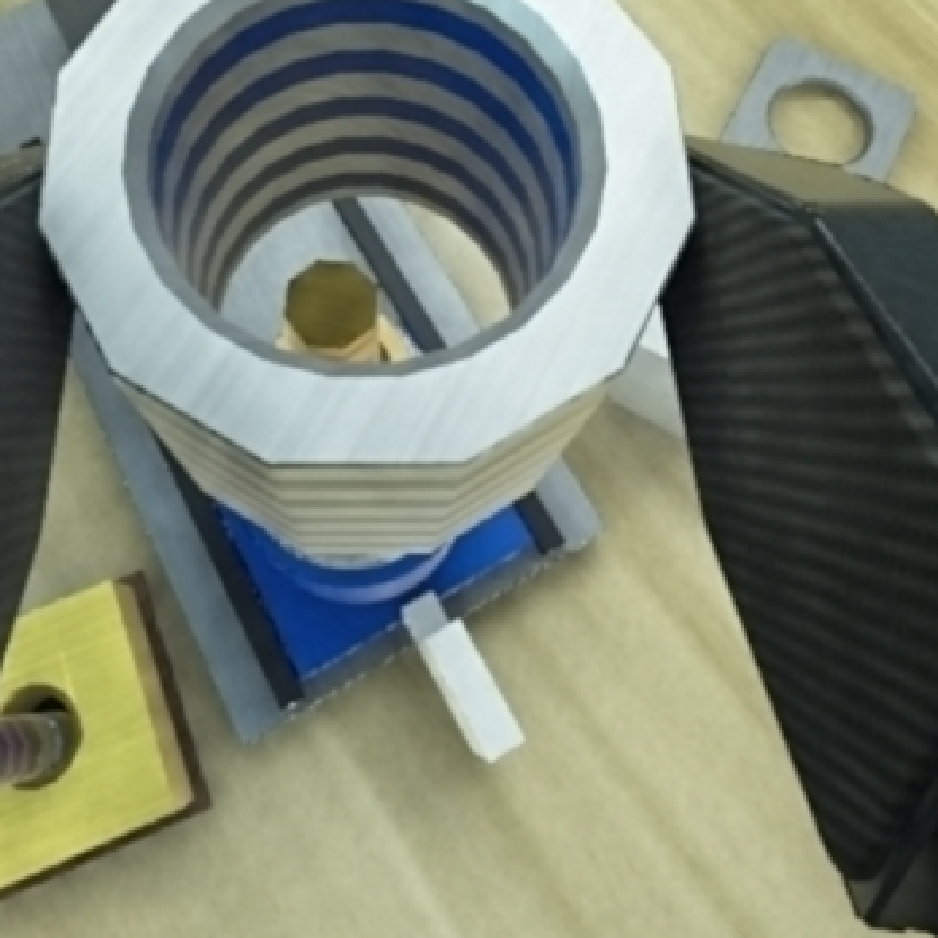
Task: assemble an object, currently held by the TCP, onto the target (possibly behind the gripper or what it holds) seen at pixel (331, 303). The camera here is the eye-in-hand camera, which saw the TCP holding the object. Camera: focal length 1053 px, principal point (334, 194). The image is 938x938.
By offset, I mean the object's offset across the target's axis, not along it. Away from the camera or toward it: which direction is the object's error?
Toward the camera.
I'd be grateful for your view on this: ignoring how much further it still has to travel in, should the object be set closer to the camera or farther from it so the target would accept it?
farther
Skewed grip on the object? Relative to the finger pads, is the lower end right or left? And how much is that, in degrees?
1 deg right
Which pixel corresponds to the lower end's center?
(364, 332)
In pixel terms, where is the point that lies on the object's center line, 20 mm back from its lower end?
(364, 265)
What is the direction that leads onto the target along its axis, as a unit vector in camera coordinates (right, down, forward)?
[0.04, 0.42, 0.91]
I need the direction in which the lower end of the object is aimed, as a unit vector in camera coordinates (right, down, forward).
[0.03, 0.43, 0.90]
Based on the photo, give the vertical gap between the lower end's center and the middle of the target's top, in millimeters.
10.9
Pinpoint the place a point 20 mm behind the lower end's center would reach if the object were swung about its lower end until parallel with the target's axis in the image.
(362, 267)
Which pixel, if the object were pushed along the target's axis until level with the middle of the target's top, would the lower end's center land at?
(366, 360)
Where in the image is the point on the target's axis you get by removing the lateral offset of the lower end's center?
(327, 272)
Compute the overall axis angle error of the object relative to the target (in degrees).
1
